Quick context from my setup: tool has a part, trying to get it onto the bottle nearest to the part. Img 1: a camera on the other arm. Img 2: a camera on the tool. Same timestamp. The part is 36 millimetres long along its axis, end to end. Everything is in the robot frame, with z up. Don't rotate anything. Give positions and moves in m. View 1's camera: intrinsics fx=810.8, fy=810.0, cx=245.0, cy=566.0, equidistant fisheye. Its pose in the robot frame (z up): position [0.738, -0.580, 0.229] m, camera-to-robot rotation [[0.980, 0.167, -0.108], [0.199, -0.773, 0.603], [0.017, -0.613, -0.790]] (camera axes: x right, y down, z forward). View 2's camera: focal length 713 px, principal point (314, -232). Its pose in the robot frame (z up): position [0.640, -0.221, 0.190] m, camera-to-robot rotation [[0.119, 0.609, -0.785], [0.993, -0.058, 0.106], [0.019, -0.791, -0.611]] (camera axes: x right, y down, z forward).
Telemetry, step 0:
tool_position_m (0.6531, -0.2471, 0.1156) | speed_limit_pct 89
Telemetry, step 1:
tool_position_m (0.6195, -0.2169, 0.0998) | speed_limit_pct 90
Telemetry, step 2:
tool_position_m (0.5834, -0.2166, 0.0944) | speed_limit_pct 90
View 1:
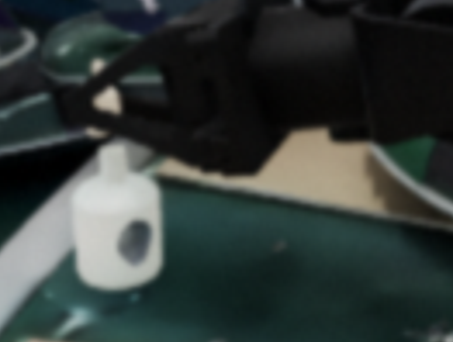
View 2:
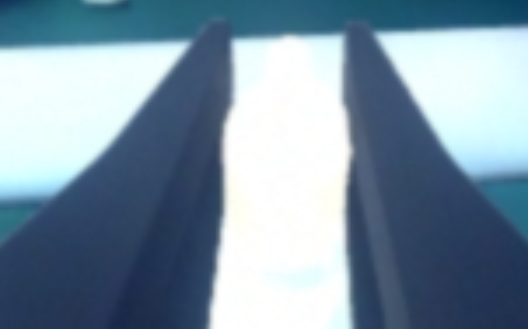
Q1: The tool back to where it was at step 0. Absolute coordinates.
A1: (0.6531, -0.2471, 0.1156)
